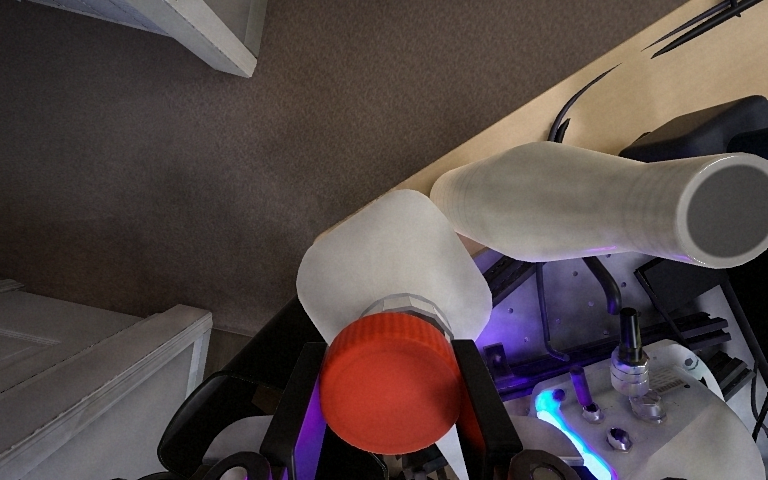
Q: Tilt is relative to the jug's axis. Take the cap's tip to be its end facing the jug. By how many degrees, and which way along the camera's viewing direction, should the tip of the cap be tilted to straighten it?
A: 8° away from the camera
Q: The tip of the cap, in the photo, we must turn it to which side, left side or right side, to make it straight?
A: left
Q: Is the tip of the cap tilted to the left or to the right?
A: The tip is tilted to the right.
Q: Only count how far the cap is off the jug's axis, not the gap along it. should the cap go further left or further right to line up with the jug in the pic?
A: further right
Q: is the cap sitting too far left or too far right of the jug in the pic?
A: too far left
